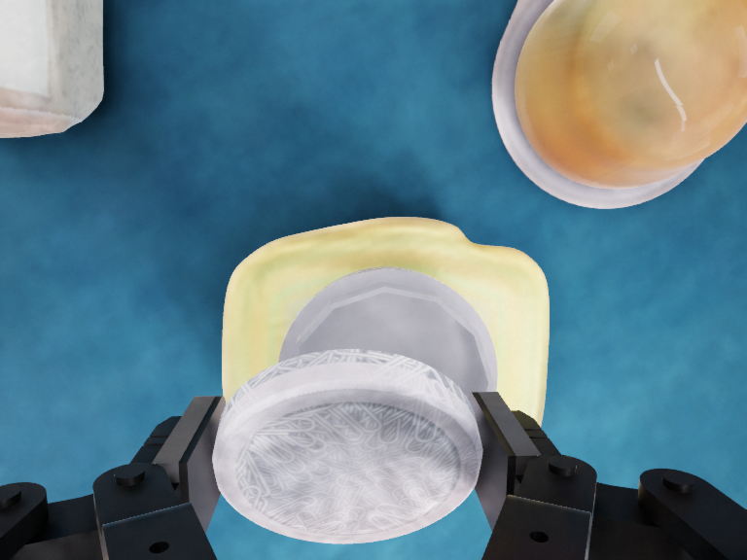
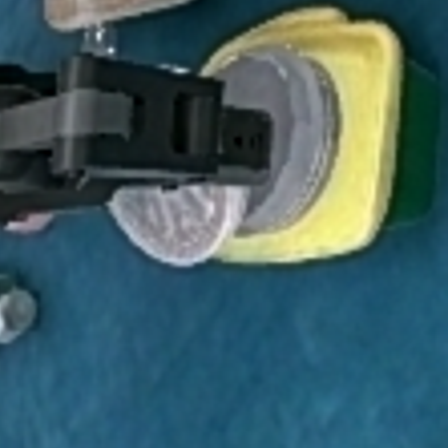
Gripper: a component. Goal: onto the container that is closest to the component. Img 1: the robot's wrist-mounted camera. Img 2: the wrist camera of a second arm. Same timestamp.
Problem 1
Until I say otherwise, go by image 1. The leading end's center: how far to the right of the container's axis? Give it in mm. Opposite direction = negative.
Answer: -11
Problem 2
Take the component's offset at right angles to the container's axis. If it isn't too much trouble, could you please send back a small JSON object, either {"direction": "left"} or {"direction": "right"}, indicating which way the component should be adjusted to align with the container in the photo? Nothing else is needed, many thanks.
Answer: {"direction": "right"}
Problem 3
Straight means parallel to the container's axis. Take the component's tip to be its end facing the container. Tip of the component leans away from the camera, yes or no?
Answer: No
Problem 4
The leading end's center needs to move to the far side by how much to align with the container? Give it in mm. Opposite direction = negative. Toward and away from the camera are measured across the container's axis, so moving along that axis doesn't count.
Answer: -6
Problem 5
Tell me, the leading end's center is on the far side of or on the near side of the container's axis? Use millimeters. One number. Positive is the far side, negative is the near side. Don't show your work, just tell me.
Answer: +6
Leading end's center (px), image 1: [348, 441]
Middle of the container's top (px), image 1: [390, 389]
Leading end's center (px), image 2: [177, 161]
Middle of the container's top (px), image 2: [235, 137]
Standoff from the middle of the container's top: 16 mm
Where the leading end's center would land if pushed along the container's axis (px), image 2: [211, 164]
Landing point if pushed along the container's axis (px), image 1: [349, 415]
